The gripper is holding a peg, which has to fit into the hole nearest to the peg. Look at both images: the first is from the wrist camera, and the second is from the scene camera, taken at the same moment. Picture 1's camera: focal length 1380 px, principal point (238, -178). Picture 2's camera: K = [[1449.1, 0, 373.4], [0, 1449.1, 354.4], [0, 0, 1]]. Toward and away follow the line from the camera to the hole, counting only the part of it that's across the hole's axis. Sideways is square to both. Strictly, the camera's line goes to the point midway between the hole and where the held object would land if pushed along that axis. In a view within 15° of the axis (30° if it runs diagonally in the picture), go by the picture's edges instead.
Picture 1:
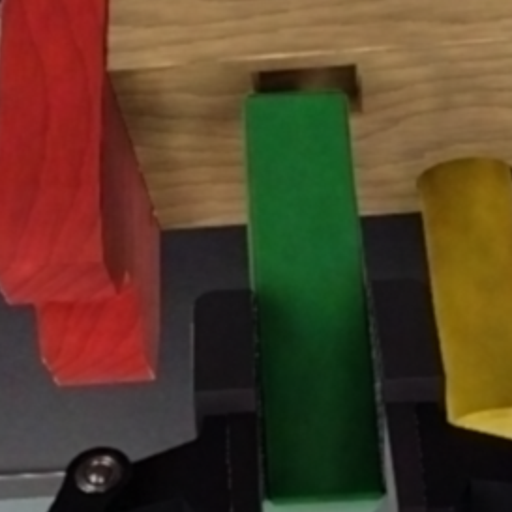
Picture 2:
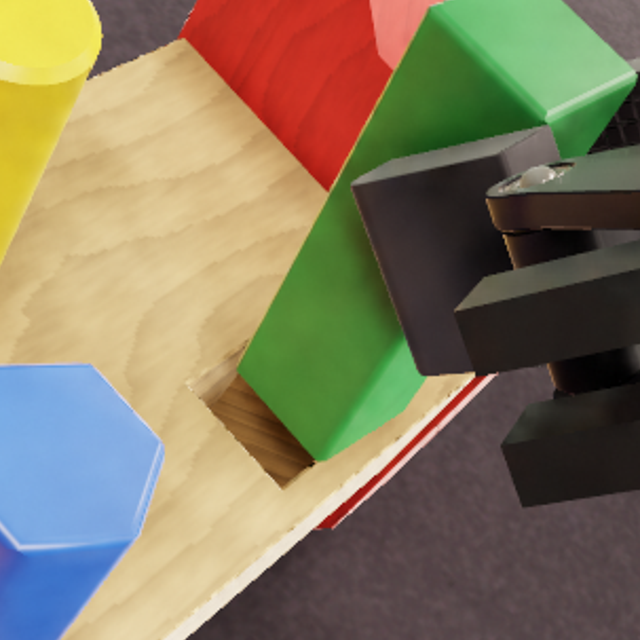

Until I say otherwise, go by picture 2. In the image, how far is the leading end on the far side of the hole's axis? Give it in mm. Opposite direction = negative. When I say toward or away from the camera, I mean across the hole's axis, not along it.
1.9
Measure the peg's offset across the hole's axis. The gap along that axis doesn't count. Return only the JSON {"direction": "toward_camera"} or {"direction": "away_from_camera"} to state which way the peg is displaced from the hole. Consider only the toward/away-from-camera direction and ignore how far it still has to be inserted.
{"direction": "away_from_camera"}
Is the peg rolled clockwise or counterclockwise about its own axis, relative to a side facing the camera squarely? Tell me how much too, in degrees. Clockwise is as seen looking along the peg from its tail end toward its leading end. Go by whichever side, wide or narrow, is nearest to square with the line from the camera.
Clockwise, 21°
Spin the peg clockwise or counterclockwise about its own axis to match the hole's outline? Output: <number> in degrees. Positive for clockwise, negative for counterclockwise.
-5
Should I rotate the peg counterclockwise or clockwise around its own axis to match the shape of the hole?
Counterclockwise
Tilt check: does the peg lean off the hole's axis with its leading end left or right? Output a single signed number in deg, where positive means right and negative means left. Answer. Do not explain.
6
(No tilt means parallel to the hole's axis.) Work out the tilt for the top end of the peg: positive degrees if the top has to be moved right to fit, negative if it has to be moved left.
+6°
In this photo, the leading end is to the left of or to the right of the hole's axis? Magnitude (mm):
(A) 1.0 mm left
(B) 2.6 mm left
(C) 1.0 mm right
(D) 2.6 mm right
D
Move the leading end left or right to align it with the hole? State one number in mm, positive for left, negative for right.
2.6
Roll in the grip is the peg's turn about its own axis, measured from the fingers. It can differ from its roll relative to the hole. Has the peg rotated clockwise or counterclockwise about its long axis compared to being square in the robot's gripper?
Clockwise
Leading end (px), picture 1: (293, 109)
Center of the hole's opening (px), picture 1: (308, 94)
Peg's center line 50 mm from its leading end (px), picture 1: (321, 476)
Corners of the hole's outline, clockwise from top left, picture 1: (252, 72), (358, 64), (360, 114), (260, 121)
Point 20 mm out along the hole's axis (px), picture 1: (317, 220)
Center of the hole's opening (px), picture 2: (279, 401)
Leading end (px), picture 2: (318, 391)
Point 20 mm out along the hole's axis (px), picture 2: (358, 307)
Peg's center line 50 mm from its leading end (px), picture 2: (518, 71)
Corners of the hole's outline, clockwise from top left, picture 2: (188, 383), (277, 322), (366, 419), (282, 487)
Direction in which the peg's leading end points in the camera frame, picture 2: [-0.38, 0.58, 0.72]
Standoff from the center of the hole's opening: 3.5 mm
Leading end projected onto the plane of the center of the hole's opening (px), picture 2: (305, 406)
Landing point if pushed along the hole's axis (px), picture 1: (291, 88)
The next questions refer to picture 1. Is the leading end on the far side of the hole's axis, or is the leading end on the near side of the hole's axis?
Near side
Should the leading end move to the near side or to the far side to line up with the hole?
Far side
